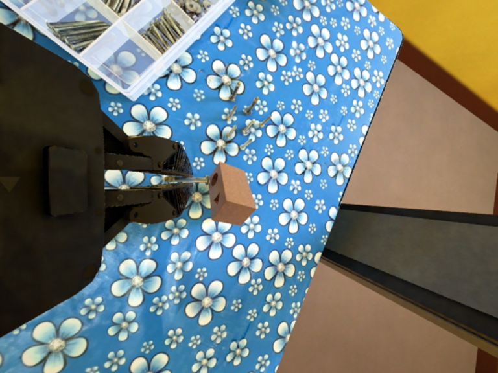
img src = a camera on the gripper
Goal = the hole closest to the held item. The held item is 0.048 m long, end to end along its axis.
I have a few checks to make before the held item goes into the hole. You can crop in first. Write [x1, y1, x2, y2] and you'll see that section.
[140, 110, 240, 210]
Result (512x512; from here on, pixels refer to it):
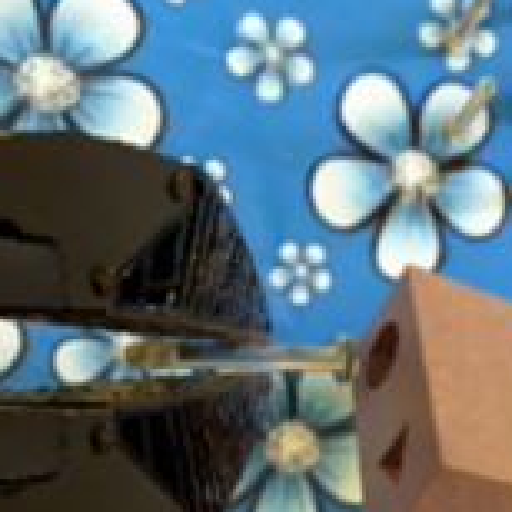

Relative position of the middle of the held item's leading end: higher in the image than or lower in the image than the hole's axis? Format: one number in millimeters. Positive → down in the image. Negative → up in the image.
2.7

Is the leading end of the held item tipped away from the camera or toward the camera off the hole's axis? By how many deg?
away, 3°

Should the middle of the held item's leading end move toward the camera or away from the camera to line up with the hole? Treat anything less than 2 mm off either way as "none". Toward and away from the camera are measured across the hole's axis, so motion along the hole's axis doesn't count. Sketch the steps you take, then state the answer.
Leading end at [354, 359], hole at [381, 355]
Gap along the axis ≈ 3.0 mm
Pushed straight in, it lands at [366, 363]
Its miss has a component of 12.2 px away from the camera
Scale that way ≈ 1.53 px/mm
Offset = 12.2 / 1.53 = 8.0 mm
=> toward

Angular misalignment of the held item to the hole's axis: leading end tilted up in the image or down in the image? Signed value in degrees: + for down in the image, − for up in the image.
-15

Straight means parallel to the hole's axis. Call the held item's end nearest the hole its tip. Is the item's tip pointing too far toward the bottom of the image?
No
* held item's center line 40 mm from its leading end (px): [168, 355]
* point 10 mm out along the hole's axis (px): [339, 342]
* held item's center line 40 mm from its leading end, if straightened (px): [175, 303]
